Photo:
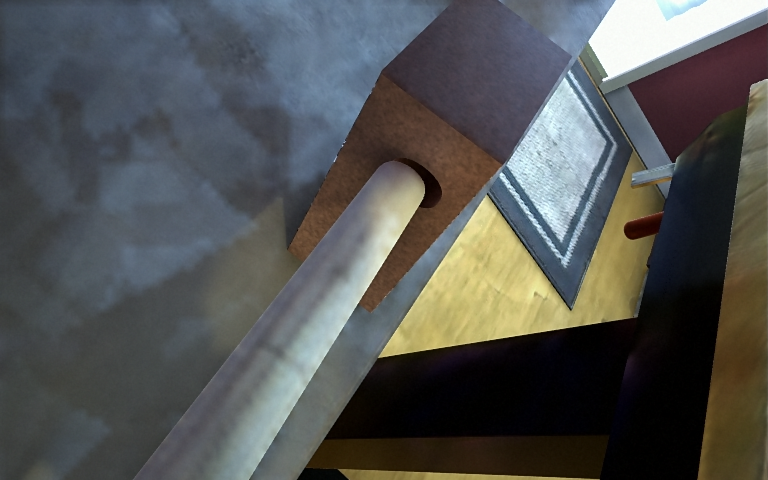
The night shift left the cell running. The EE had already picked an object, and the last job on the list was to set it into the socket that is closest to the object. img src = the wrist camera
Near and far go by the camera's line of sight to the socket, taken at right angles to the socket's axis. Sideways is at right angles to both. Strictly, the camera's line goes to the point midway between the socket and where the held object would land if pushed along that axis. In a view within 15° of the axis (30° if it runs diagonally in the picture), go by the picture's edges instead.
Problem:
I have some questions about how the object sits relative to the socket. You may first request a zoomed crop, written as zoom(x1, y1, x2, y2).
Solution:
zoom(320, 100, 540, 320)
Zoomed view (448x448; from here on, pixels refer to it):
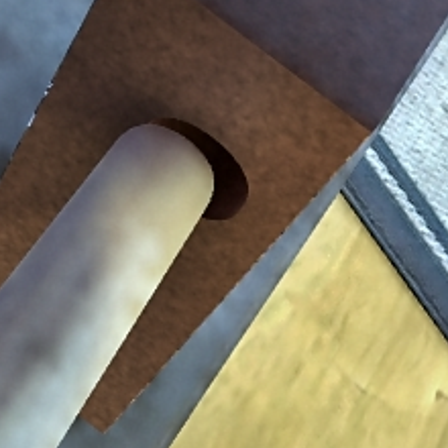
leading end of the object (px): x=173, y=155
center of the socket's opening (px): x=191, y=170
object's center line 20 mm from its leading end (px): x=98, y=265
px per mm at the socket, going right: 9.7
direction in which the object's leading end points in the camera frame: [0.37, -0.57, 0.73]
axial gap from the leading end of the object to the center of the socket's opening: 1.4 mm
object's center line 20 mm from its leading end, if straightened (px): x=77, y=277
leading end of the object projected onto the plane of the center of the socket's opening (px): x=180, y=148
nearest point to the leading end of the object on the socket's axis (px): x=185, y=177
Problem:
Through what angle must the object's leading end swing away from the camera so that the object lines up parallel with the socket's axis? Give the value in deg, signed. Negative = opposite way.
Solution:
-8.6
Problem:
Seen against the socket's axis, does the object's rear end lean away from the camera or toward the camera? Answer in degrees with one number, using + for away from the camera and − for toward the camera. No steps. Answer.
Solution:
-8.6
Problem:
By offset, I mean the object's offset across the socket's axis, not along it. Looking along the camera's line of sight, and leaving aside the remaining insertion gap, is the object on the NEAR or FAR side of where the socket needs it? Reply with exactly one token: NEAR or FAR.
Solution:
NEAR
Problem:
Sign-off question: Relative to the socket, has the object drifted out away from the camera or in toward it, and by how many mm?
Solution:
In toward the camera, 1.5 mm
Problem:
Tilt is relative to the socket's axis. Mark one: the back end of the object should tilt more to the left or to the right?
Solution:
left
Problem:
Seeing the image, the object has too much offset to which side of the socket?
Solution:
The left
